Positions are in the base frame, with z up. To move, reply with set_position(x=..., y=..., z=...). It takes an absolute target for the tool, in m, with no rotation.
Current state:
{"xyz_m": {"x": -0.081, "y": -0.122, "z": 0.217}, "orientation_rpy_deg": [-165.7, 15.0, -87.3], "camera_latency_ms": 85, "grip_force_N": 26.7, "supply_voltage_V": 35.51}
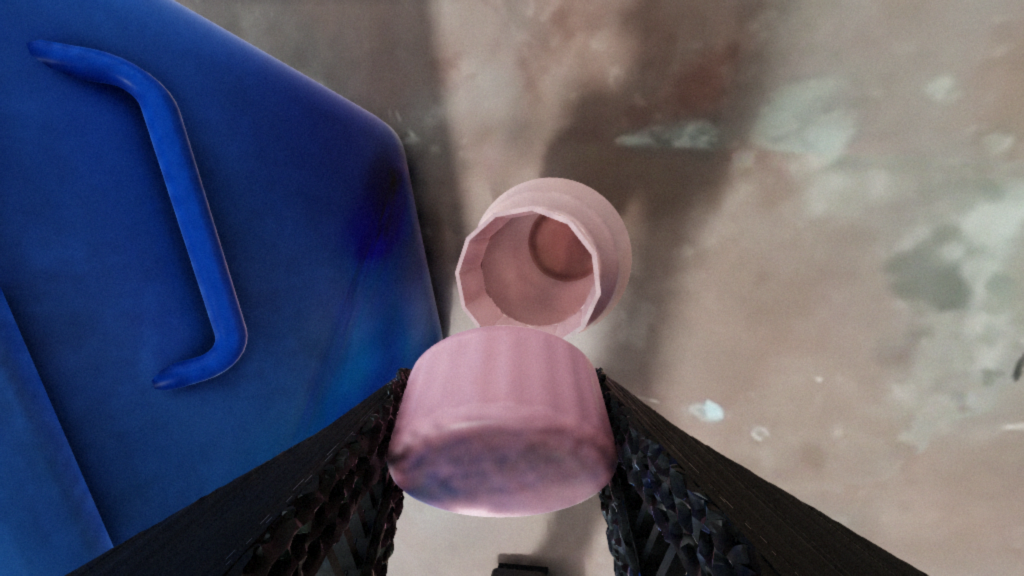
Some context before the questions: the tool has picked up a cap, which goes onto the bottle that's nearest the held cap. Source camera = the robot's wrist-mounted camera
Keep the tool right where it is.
set_position(x=-0.081, y=-0.122, z=0.217)
